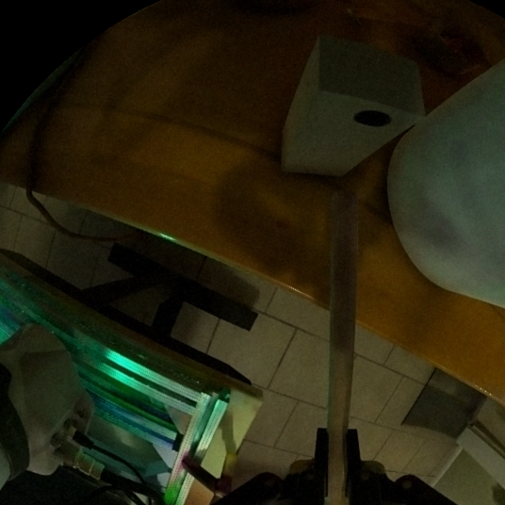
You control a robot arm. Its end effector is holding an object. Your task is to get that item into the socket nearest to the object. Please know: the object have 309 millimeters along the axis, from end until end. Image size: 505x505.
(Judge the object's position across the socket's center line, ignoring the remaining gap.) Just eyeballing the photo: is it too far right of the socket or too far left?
It's too far left.
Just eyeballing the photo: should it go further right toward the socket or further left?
It should go further right.
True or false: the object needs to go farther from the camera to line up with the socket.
False
